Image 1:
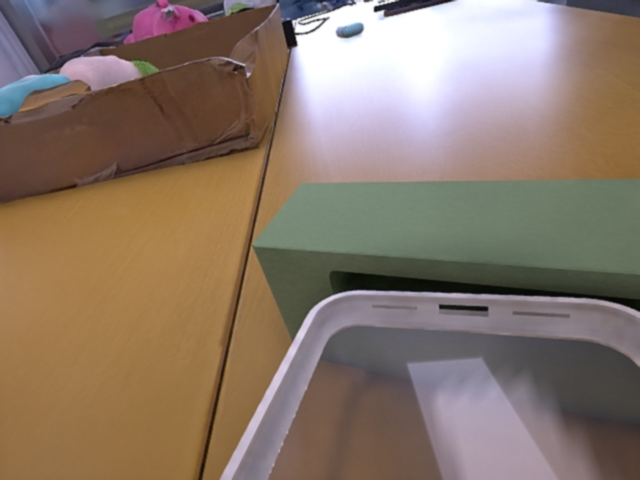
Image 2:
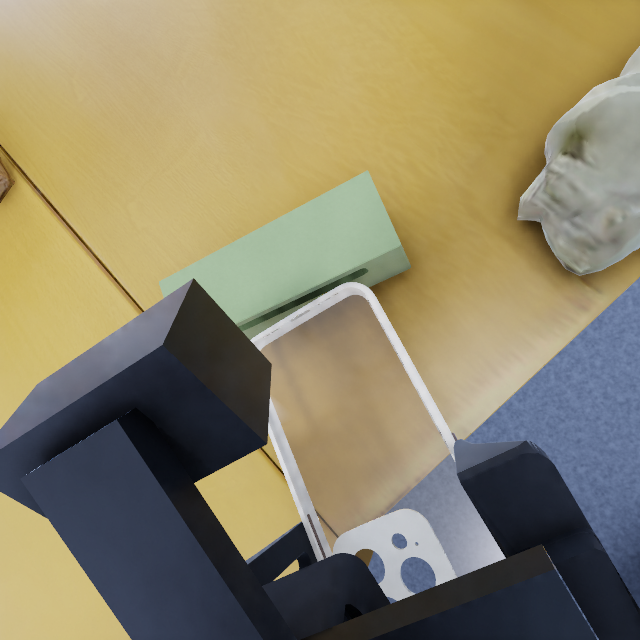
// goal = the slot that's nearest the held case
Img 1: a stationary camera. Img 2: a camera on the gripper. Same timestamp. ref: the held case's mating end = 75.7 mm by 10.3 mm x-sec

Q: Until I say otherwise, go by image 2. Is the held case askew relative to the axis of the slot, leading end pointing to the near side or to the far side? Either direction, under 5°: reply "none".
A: Far side
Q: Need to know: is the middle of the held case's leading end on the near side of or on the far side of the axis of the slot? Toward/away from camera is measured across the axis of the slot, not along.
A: Near side
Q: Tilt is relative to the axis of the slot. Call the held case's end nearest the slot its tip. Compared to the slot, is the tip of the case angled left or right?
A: Left.
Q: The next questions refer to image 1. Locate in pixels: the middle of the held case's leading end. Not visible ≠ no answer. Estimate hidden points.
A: (462, 305)
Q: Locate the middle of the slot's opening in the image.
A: (466, 301)
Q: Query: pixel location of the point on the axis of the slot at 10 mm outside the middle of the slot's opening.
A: (462, 330)
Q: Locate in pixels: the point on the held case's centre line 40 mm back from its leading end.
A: (463, 453)
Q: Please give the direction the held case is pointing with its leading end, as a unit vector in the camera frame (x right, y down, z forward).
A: [0.30, -0.47, 0.83]
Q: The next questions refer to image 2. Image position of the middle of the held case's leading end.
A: (298, 312)
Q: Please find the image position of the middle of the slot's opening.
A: (297, 302)
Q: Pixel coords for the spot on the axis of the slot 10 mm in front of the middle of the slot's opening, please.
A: (304, 320)
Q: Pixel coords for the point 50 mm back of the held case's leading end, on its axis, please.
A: (339, 402)
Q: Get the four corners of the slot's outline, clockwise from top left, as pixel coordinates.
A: (227, 331), (364, 267), (370, 272), (240, 332)
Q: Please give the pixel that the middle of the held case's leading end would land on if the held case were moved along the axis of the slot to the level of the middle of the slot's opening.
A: (293, 301)
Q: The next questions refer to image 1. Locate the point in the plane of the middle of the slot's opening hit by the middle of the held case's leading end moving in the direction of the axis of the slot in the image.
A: (464, 288)
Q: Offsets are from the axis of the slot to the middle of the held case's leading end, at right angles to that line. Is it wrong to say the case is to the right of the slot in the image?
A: Yes
